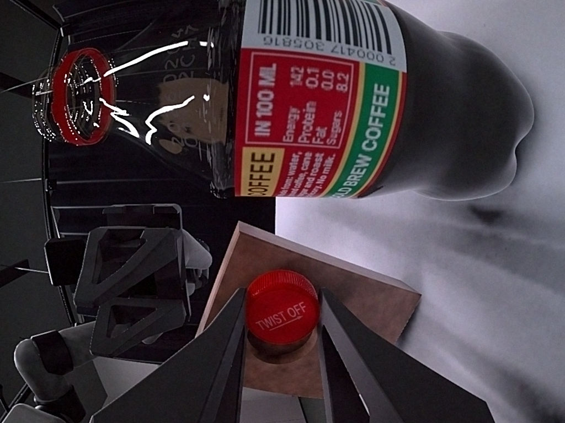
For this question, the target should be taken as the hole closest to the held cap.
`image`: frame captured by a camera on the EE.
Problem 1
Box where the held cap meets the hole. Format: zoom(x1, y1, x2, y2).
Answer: zoom(160, 120, 460, 420)
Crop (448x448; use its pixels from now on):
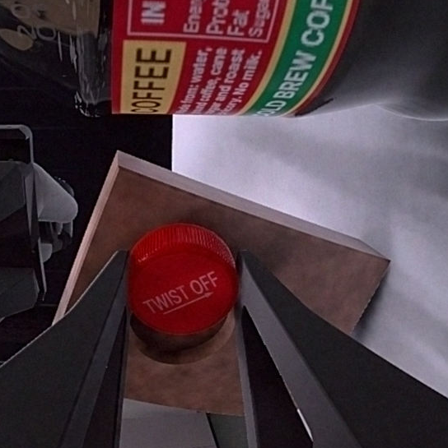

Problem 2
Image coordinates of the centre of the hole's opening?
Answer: [183, 325]

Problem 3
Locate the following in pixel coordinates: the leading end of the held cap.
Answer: [180, 270]

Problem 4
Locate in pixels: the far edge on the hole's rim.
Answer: [196, 361]

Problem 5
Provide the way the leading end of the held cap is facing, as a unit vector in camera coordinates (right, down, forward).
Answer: [-0.04, -0.21, 0.98]

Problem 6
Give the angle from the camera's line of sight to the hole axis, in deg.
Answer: 37

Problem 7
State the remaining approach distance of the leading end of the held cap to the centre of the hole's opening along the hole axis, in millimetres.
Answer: 5 mm

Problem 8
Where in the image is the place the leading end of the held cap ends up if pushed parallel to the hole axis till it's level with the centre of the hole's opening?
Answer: [178, 262]

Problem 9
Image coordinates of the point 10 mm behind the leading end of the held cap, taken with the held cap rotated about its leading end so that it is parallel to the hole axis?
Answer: [186, 287]

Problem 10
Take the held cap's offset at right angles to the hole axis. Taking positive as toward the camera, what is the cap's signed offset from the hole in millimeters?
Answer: +23 mm

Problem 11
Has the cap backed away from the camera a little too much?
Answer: No

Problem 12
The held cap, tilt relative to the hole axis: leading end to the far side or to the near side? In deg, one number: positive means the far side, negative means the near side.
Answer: -2

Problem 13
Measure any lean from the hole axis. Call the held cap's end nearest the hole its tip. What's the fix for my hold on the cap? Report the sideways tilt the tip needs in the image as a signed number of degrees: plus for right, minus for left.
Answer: -8°

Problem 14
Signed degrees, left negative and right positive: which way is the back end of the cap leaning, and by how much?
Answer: -8°
